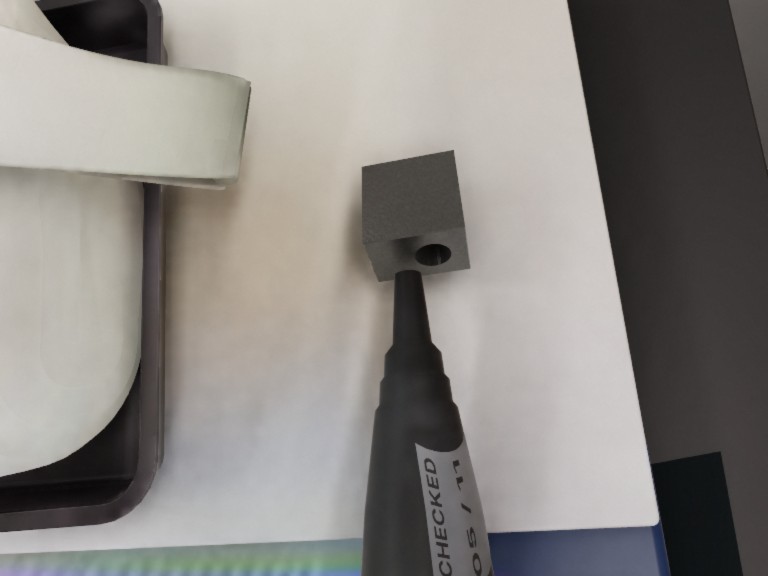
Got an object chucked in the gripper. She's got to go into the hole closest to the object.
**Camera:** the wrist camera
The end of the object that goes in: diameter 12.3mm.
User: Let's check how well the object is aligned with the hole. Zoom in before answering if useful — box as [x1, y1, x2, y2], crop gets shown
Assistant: [320, 190, 510, 380]
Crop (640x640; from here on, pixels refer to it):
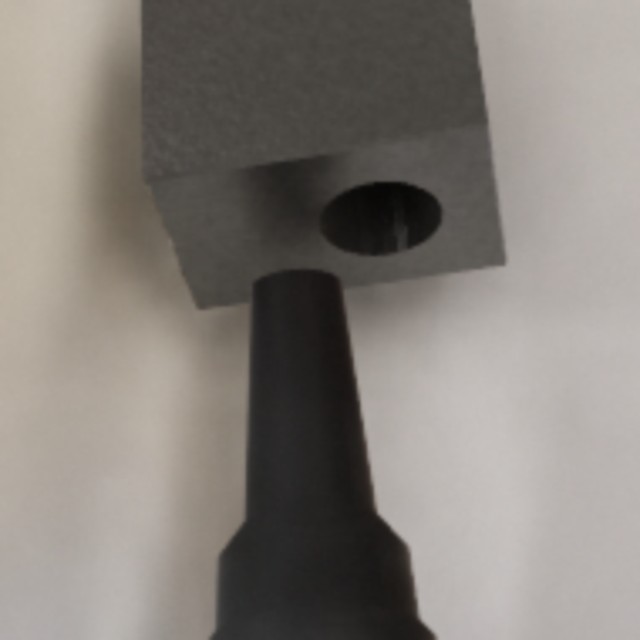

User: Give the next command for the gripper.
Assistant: Swing the object's rear end 14° towards the camera, pivoting on its leading end. Shift the object 9.8 mm right and 2.8 mm towards the camera. Then guide it straight in.

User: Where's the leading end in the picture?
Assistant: (296, 285)

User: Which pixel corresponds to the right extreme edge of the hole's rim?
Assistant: (443, 214)

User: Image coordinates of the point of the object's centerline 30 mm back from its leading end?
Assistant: (313, 555)

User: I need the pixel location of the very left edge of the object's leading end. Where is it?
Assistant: (249, 289)

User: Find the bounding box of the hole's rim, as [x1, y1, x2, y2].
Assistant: [319, 181, 442, 255]

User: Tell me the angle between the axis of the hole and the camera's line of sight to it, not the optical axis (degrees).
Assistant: 54°

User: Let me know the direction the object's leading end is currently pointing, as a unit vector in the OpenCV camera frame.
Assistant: [-0.04, -0.94, 0.33]

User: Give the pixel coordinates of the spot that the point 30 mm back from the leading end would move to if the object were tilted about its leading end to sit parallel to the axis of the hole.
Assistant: (312, 532)

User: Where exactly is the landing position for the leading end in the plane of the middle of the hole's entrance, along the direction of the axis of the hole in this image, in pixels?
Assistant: (293, 242)
